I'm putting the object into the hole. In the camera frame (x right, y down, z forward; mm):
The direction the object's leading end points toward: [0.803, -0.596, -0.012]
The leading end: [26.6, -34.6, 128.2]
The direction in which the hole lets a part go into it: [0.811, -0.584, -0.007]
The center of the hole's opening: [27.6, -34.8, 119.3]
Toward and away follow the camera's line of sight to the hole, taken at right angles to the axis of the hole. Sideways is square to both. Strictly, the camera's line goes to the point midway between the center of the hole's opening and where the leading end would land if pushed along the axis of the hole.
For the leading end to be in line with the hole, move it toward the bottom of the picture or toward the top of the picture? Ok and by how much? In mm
0.4 mm up
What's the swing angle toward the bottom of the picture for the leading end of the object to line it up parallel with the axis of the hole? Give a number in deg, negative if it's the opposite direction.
0.9
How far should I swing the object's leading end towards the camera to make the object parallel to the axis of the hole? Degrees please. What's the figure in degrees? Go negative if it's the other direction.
-0.2
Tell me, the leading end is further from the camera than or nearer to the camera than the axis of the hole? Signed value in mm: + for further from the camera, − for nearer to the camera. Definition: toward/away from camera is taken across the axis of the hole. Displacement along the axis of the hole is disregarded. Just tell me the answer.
8.9
